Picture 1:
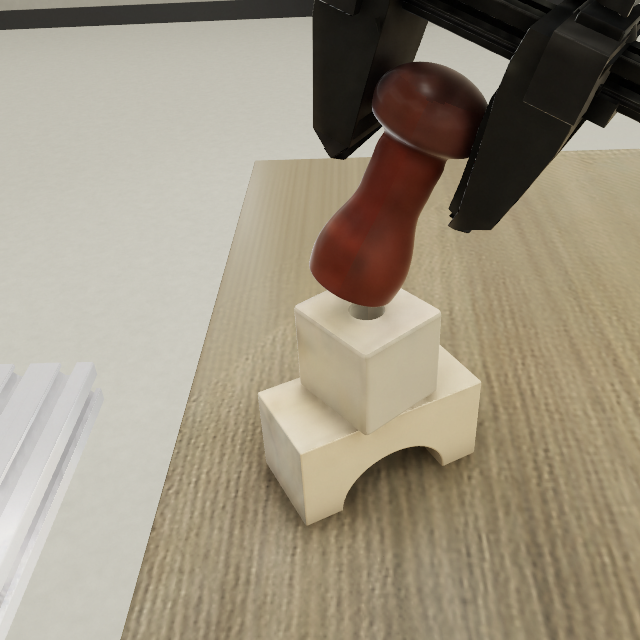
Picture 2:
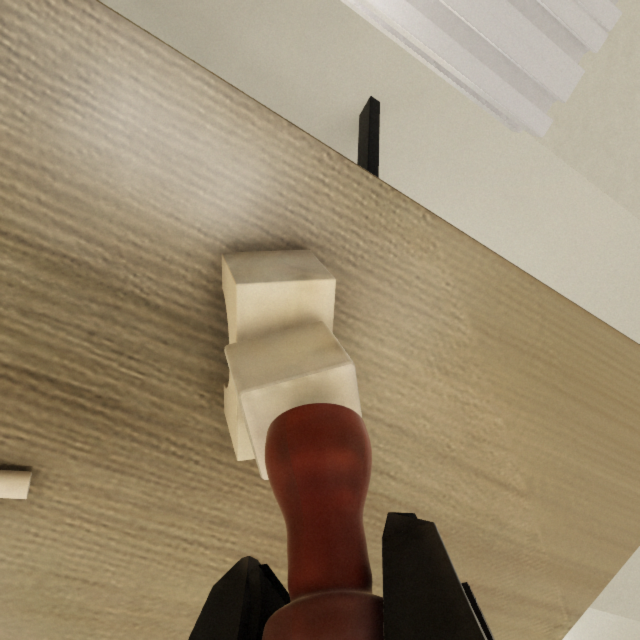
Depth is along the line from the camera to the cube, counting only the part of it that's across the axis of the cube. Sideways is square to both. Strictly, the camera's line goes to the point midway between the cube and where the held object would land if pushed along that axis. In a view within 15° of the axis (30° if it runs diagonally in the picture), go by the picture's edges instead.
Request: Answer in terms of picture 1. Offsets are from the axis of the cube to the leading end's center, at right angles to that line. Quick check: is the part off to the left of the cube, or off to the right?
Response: It's off to the left.
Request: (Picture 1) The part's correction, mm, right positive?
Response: 4.3 mm
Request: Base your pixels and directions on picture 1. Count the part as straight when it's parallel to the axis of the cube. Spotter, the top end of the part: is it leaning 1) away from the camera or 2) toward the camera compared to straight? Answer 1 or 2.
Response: 1
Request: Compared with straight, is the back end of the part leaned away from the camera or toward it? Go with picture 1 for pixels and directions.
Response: Away from the camera
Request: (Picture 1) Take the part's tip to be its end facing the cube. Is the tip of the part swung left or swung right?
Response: It's swung left.
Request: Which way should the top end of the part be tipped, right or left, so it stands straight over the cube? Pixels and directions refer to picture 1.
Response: It should be tipped left.
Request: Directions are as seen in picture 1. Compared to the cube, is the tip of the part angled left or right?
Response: Left.
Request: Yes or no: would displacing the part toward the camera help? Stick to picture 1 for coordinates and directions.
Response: No
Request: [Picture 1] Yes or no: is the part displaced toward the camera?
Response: Yes
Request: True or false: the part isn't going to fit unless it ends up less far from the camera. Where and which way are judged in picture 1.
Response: False
